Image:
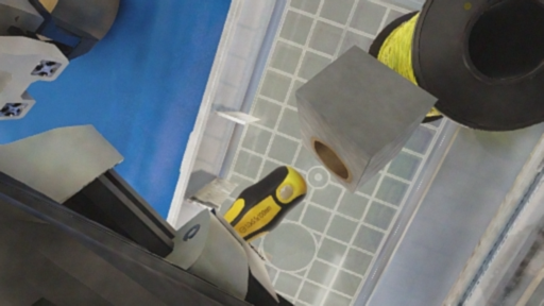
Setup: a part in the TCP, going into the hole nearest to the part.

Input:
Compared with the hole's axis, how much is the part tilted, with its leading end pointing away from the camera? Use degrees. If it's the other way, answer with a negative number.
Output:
0

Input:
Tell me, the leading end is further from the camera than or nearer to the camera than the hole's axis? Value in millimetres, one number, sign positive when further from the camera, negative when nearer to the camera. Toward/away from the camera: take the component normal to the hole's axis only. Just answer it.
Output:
13

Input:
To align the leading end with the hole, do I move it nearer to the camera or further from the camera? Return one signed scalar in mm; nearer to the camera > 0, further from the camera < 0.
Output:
13

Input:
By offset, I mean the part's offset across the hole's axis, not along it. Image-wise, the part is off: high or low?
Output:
High

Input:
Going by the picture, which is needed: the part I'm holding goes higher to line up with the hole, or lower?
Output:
lower
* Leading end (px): (300, 174)
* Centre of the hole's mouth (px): (330, 160)
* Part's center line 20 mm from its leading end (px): (274, 196)
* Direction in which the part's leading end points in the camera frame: [0.77, -0.62, 0.13]

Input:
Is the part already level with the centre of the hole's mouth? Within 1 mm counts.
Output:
No
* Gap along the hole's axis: 16 mm
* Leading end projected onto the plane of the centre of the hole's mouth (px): (320, 158)
